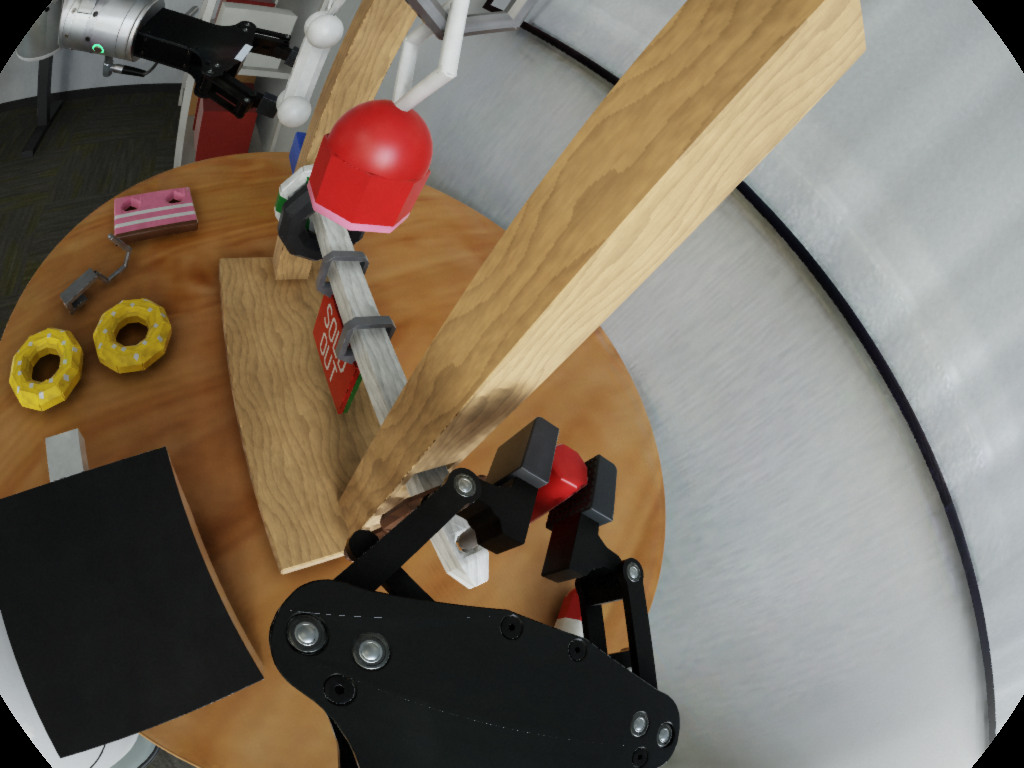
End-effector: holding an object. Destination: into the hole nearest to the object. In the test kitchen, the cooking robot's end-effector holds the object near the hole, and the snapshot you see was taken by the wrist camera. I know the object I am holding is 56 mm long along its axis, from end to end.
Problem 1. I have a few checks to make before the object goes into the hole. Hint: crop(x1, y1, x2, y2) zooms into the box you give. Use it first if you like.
crop(400, 490, 500, 590)
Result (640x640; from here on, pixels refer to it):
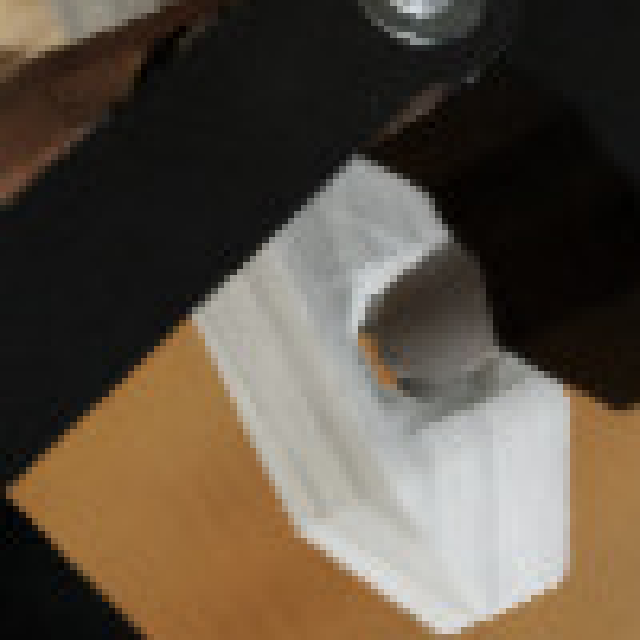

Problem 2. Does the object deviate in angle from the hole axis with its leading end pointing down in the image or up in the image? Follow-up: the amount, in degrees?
Down, 3°

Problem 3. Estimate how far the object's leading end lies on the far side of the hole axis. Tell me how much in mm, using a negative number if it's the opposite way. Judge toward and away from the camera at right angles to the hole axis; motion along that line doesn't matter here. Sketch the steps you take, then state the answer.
Leading end at [392, 353], hole at [427, 332]
Gap along the axis ≈ 3.5 mm
Pushed straight in, it lands at [365, 369]
Its miss has a component of 72.2 px towards the camera
Scale that way ≈ 15.5 px/mm
Offset = 72.2 / 15.5 = 4.7 mm
=> -4.7
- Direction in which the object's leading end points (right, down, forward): [-0.58, 0.62, 0.53]
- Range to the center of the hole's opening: 15.0 cm
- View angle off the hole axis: 31°
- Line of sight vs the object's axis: 38°
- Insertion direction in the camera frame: [-0.52, 0.56, 0.64]
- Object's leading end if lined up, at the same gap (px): [455, 316]
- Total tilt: 8°
